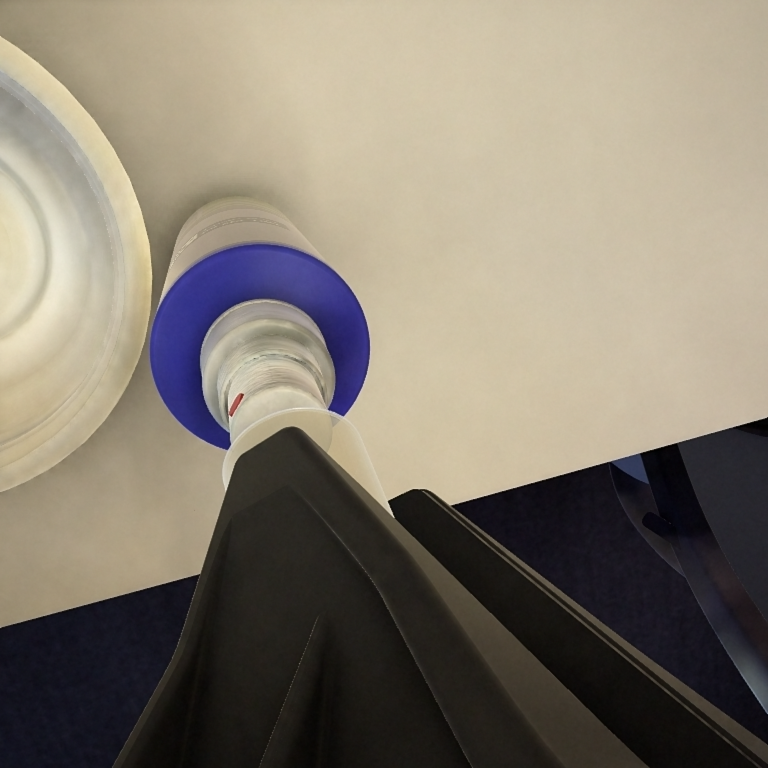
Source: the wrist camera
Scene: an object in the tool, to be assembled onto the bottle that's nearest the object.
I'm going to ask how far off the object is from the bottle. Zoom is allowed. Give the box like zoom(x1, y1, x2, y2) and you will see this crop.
zoom(180, 330, 440, 590)
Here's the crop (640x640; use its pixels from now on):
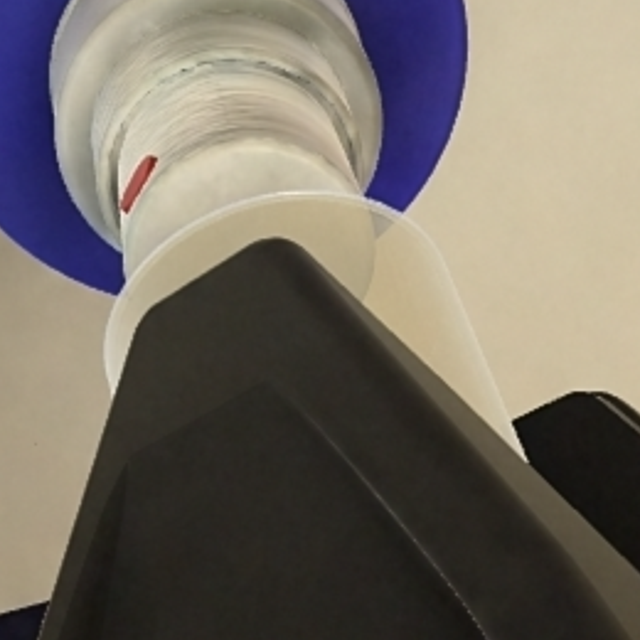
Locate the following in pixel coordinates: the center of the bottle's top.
x=252, y=261
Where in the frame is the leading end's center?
x=283, y=331
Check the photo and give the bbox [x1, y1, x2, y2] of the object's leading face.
[104, 188, 453, 461]
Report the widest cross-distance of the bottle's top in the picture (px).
255 px
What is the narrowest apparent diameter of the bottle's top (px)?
233 px
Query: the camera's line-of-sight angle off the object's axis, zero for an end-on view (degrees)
42°
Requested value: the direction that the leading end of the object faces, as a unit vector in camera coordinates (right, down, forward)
[-0.29, -0.56, 0.77]
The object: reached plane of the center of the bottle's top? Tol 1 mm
No
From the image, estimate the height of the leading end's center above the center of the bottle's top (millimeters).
11.5 mm
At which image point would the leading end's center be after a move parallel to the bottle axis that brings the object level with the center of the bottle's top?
x=264, y=263
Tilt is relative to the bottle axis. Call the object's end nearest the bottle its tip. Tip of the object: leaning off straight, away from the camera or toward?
Toward
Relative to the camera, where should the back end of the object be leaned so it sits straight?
Toward the camera
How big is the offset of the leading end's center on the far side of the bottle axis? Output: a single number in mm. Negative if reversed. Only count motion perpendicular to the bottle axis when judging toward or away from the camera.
+0.4
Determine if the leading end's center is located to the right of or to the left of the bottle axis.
Right
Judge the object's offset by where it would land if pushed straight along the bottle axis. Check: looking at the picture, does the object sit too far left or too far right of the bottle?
Too far right
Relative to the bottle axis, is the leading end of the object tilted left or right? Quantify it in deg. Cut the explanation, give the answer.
Left, 1°
